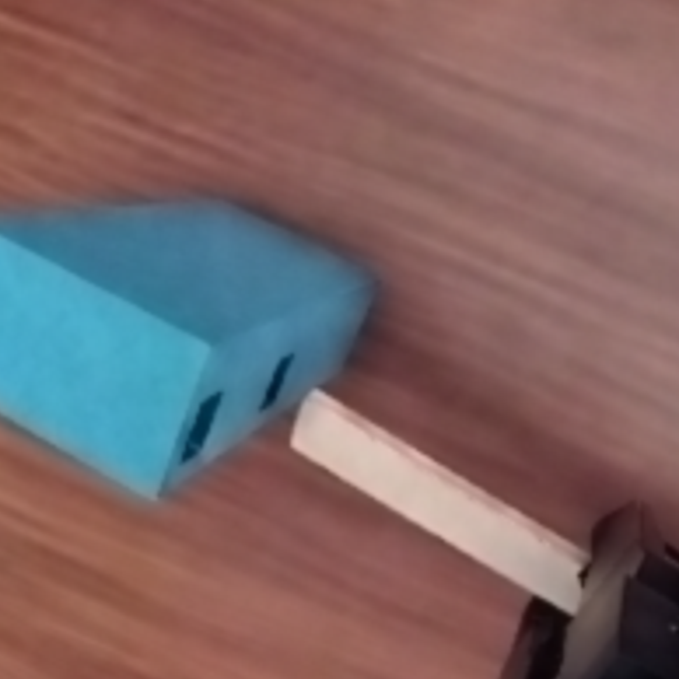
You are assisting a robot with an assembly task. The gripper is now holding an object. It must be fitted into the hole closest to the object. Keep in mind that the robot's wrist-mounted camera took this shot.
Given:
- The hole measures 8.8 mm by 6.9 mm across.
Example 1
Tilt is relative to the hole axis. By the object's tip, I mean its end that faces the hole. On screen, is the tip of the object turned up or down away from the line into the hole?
up
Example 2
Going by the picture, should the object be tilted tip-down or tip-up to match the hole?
tip-down
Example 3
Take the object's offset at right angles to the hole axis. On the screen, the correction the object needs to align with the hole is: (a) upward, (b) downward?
(a) upward
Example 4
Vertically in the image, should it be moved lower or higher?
Higher
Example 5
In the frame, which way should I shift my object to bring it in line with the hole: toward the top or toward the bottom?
top
